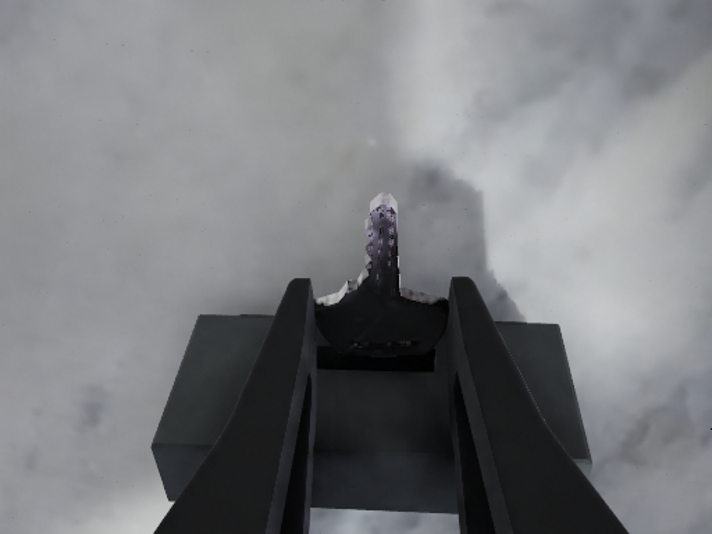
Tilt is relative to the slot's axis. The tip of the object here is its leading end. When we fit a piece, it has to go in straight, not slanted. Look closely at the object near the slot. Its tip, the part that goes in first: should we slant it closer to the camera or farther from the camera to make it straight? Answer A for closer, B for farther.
A
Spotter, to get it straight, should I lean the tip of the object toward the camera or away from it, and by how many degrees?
Toward the camera, 18°
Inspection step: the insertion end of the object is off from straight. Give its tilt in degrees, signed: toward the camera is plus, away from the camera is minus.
-18°
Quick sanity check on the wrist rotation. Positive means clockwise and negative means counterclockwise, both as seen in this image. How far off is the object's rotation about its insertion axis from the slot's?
-2°
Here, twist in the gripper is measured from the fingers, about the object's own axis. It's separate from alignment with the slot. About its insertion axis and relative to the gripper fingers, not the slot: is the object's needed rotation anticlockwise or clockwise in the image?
anticlockwise
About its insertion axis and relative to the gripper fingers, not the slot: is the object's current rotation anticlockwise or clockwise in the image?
clockwise
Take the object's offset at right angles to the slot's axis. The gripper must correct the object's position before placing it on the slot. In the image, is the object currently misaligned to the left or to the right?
To the right
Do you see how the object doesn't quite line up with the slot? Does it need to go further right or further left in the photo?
It needs to go further left.
